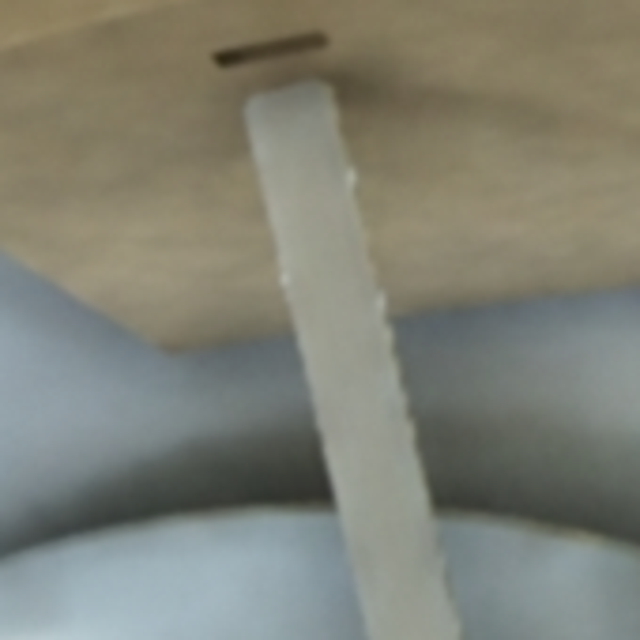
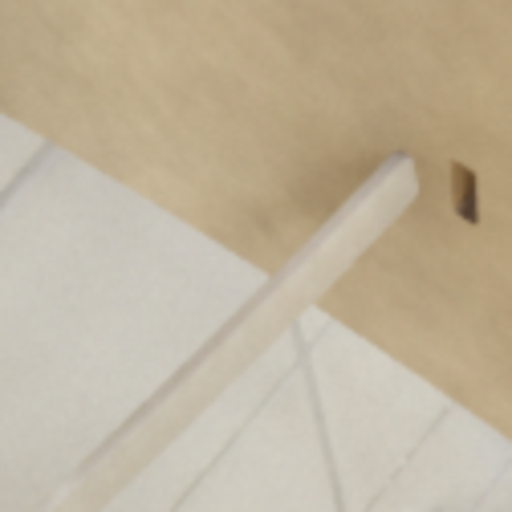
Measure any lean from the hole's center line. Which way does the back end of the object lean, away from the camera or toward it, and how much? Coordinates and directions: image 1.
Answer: Away from the camera, 6 degrees.

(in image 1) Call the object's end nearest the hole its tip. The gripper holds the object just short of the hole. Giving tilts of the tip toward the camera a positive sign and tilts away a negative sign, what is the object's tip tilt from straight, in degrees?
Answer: +6°

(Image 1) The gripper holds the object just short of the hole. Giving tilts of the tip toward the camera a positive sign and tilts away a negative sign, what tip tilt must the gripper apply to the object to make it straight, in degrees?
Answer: -6°

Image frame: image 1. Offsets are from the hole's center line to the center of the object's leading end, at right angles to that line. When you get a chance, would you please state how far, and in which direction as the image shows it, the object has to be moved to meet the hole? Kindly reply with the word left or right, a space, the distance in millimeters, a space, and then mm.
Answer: left 0.6 mm

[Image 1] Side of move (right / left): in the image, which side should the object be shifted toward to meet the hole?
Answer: Left

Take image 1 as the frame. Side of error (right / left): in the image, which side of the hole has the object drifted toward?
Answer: Right

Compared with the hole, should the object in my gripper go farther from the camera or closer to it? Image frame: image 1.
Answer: It should go closer to the camera.

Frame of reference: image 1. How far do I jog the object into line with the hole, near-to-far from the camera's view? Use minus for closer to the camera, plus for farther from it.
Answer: -4.3 mm

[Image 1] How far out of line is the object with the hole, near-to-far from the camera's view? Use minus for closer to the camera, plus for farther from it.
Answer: +4.3 mm

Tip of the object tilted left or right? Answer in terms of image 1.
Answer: Left
